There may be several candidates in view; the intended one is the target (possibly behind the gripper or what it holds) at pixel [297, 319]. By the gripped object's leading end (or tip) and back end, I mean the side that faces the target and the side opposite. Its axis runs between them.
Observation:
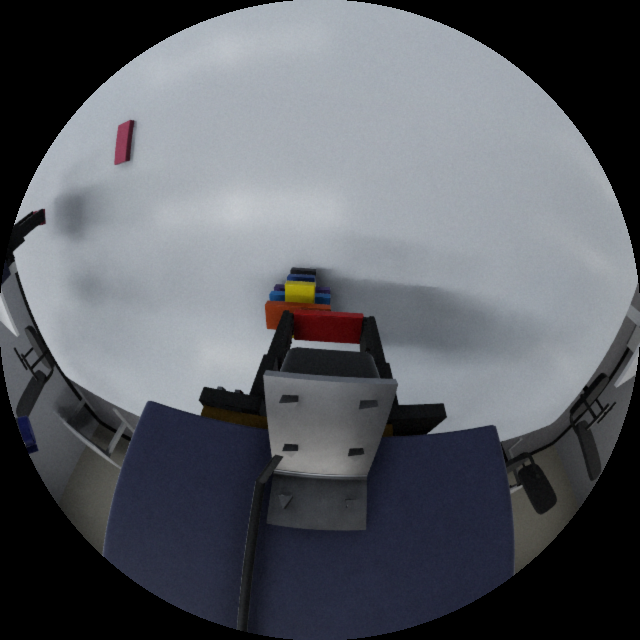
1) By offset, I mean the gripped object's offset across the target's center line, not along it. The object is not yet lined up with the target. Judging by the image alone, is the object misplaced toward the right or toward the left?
Toward the right
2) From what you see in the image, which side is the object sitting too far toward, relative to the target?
The right
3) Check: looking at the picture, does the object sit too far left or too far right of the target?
Too far right
